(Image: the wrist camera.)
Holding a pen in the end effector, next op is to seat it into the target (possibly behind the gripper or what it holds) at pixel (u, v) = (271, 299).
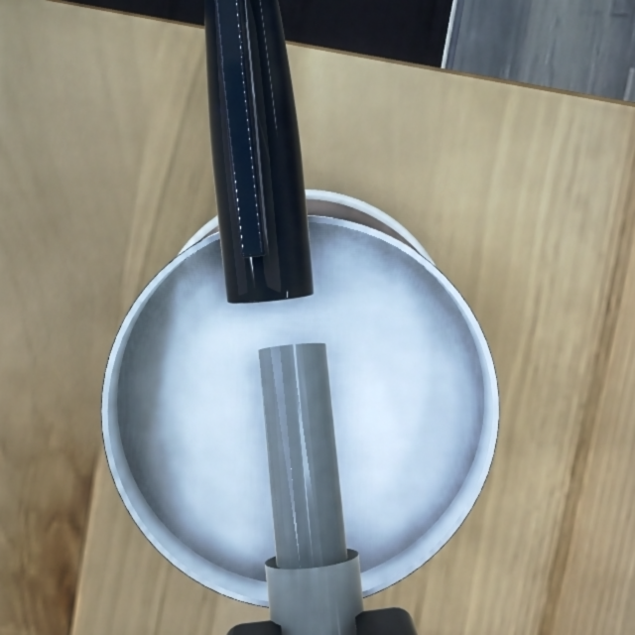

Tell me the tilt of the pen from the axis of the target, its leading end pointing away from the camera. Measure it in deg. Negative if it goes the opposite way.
11
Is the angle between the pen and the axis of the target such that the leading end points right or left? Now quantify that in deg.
0°
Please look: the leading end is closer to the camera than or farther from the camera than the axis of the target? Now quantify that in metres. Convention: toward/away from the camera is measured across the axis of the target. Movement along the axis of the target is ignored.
Hard to tell from this view: probably between 0.019 m closer and 0.005 m closer. I'd look again from closer, or from another side.
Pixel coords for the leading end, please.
(291, 347)
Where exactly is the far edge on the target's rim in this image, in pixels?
(271, 297)
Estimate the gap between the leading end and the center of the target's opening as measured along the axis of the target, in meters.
0.006
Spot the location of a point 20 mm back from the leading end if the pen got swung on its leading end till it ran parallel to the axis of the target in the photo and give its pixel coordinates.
(306, 497)
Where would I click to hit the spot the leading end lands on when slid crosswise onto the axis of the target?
(275, 341)
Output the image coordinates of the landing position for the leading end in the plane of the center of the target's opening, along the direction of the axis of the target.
(287, 300)
